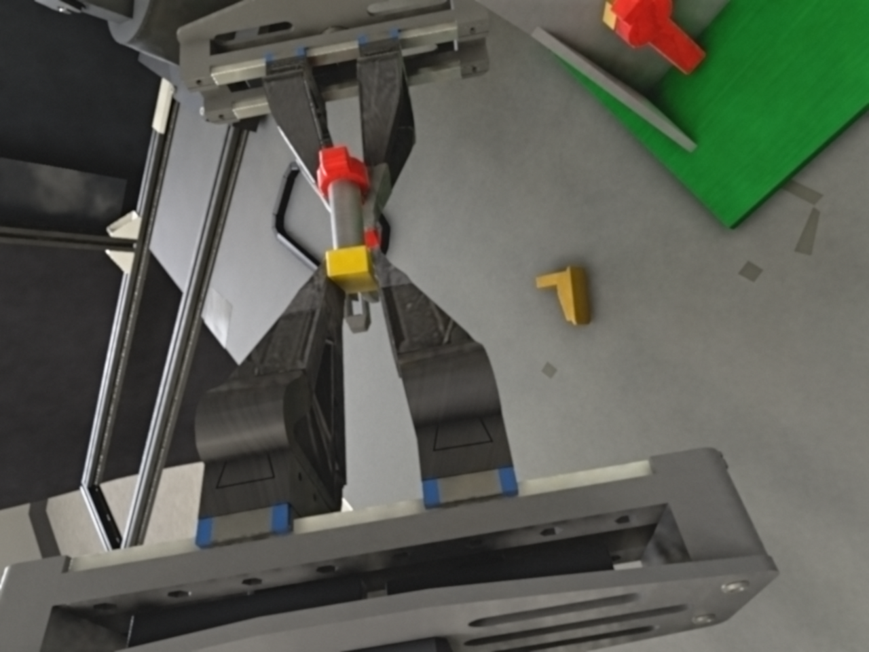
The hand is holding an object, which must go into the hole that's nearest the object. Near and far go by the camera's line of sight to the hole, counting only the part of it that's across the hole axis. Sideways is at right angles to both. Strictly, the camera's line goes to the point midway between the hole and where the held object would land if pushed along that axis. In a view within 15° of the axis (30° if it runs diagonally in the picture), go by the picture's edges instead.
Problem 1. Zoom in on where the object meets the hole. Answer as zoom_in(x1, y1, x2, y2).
zoom_in(320, 220, 440, 340)
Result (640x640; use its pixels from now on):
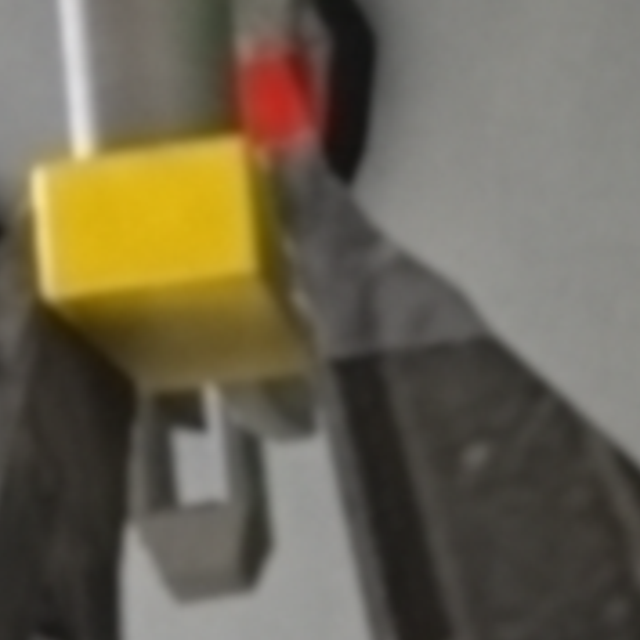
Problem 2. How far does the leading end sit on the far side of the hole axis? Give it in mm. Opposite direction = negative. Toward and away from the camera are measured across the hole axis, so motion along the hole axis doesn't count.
-4.2
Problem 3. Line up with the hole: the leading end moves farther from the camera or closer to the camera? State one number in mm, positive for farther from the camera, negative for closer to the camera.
+4.2
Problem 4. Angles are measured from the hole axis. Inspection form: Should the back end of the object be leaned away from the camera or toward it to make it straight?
The back end should be leaned 11° away from the camera.
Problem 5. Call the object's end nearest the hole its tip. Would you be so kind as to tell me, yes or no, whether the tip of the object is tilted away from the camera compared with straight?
Yes
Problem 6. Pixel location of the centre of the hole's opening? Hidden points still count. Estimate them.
(180, 438)
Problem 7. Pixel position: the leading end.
(294, 415)
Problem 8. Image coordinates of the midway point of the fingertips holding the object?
(203, 275)
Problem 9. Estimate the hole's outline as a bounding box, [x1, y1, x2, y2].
[142, 369, 218, 508]
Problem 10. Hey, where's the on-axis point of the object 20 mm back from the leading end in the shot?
(241, 343)
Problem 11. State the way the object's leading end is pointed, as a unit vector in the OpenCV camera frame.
[0.07, 0.18, 0.98]
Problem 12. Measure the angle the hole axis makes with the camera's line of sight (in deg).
27
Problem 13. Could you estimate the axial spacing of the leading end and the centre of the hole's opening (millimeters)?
3.2
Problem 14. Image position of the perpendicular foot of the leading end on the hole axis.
(169, 419)
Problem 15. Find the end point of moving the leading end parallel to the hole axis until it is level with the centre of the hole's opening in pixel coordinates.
(303, 434)
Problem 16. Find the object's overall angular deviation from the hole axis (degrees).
11
